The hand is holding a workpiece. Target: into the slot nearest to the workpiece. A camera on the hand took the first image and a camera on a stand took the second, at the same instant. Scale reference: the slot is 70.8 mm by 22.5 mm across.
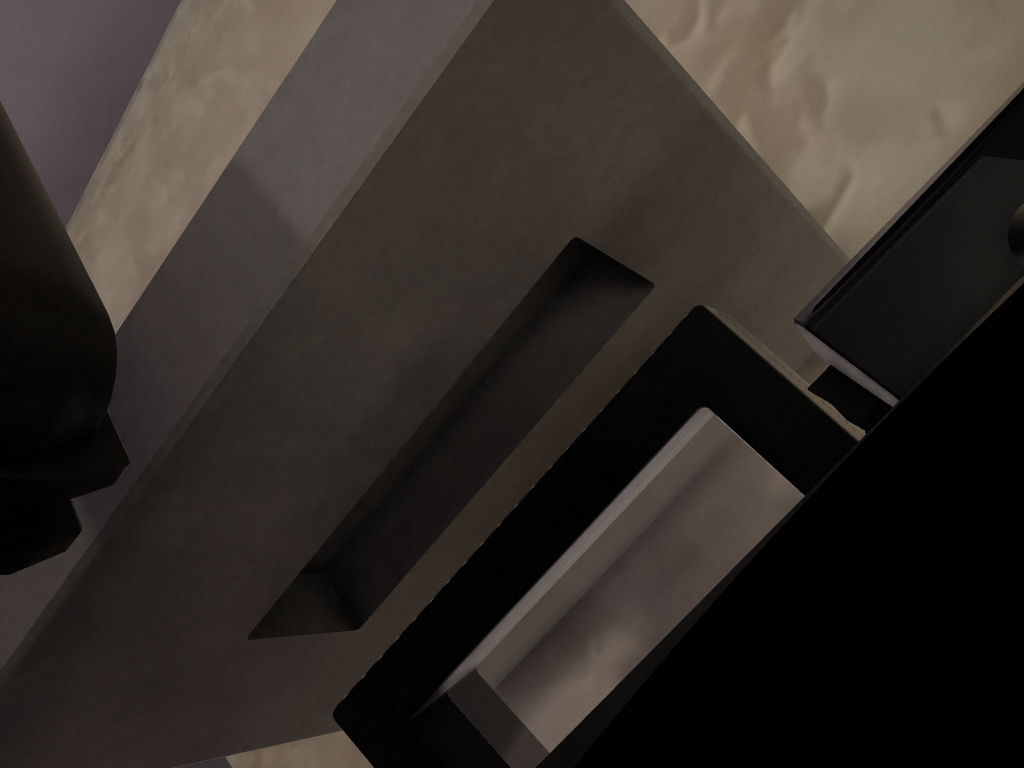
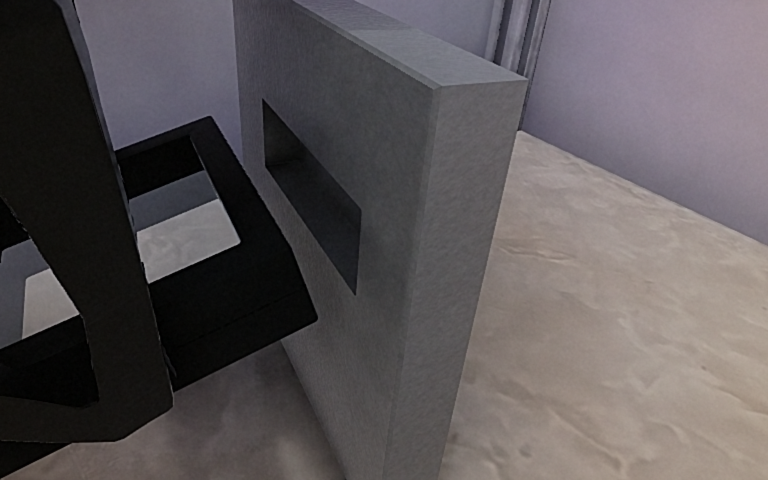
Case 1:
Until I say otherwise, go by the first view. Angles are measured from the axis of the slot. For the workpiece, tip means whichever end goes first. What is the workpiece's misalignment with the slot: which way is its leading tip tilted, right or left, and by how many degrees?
Left, 7 degrees

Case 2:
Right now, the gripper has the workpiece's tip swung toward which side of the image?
Left

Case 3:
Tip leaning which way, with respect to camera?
Toward the camera.

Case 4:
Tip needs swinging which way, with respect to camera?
Away from the camera.

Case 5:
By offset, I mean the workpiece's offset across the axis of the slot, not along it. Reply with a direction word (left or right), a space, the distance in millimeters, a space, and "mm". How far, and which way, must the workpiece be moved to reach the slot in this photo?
left 4.4 mm
